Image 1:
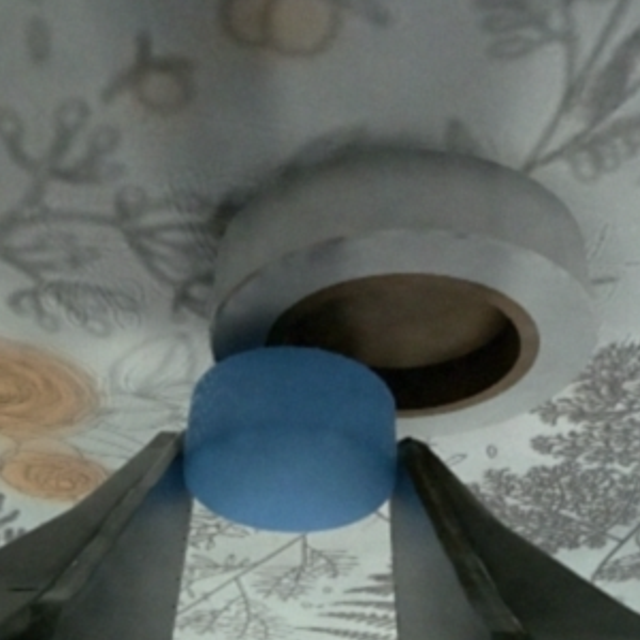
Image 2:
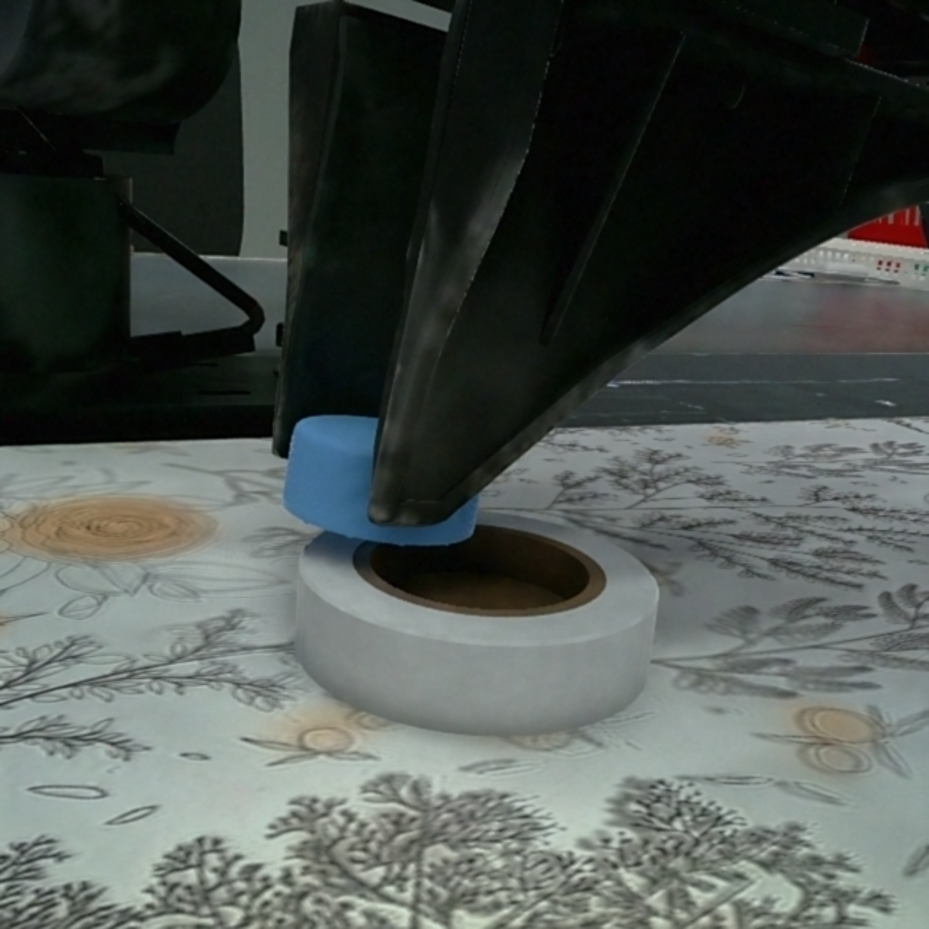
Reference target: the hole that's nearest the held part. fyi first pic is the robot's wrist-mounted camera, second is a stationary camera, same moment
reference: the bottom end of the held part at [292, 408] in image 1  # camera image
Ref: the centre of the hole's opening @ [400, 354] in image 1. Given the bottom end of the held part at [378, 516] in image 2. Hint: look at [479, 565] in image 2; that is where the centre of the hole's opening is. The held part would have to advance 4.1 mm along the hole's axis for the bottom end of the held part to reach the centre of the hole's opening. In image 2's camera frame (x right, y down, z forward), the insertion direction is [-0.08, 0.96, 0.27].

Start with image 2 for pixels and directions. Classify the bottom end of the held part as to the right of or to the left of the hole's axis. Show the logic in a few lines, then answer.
Leading end at [378, 516], hole at [479, 565]
Gap along the axis ≈ 4.1 mm
Pushed straight in, it lands at [376, 538]
Its miss has a component of 104.5 px left
Scale that way ≈ 6.03 px/mm
Offset = 104.5 / 6.03 = 17.3 mm
So: left
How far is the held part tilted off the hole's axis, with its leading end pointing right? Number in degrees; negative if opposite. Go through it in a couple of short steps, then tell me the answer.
Leading end at [378, 516]
10 mm back along its center line: [387, 458]
If it were straight, that would be at [382, 459]
The difference has a component of 5.5 px right
At about 6.02 px/mm, that's 5.5 / 6.02 = 0.9 mm
Its tail end leans asin(0.9 / 10) = 5° that way, so its leading end points left
So: -5
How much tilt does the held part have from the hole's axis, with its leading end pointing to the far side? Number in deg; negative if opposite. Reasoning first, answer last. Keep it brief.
If it were straight, the held part would be seen about 71° from end-on
It's seen about 75° from end-on
Its tail end leans 75 - 71 = 4° to the far side, so its leading end points to the near side
So: -4
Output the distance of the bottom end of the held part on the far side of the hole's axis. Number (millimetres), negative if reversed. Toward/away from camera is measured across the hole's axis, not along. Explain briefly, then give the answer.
Image 2: leading end at [378, 516], hole at [479, 565]
Image 1: leading end at [292, 408], hole at [400, 354]
Let g be the gap along the axis, d the offset away from image 2's camera, and s the offset to the right in image 2
s ≈ -17.3 mm
In image 2 it looks 6.6 mm out along the axis: 0.94 g + 0.35 d + 0.02 s = 6.6
In image 1 it looks -17.4 mm across the axis (right is positive): -0.8 d + 0.59 s = -17.4
Solving: g = 4.0 mm, d = 9.0 mm
So: 9.0
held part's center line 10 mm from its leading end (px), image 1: [289, 462]
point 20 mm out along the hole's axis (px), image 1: [405, 475]
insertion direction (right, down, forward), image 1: [0.03, -0.83, 0.56]
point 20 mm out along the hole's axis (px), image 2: [490, 446]
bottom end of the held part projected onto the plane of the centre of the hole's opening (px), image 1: [293, 386]
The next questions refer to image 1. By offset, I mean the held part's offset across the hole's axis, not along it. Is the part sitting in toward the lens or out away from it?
out
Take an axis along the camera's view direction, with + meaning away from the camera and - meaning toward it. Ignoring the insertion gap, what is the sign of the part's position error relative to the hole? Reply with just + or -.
+
